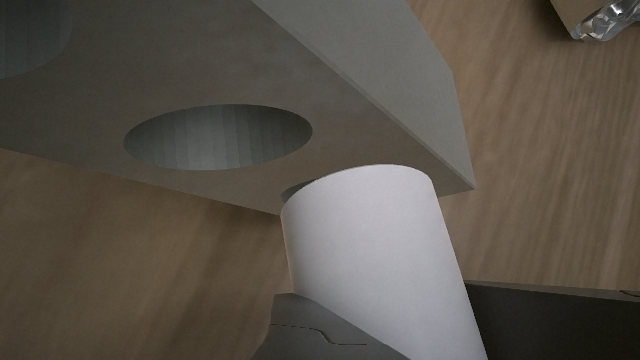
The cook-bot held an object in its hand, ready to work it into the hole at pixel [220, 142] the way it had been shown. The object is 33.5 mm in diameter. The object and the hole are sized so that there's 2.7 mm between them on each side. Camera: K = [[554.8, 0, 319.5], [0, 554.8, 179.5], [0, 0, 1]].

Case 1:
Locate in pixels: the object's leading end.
(356, 203)
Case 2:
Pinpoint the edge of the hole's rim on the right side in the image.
(312, 131)
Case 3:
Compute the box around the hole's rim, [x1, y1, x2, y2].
[123, 104, 311, 170]
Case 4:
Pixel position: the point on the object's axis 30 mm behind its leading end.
(389, 341)
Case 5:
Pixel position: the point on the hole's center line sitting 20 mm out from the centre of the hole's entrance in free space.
(229, 235)
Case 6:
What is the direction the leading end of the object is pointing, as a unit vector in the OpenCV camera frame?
[-0.18, -0.86, 0.47]
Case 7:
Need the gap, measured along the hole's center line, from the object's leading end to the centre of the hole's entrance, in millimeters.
15.2 mm
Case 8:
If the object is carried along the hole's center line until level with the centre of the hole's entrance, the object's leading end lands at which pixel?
(346, 138)
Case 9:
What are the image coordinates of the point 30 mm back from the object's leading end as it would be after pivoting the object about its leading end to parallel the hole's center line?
(378, 346)
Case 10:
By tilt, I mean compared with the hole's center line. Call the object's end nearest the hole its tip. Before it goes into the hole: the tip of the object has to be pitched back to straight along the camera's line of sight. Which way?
Toward the lens
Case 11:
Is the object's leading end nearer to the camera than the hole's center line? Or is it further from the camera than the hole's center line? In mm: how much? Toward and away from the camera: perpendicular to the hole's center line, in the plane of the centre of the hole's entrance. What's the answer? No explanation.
further, 7.0 mm
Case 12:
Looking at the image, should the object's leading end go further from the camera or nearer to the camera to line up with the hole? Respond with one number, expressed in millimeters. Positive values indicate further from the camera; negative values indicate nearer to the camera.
-7.0
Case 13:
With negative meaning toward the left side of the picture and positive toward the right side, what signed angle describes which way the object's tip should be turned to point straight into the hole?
+3°
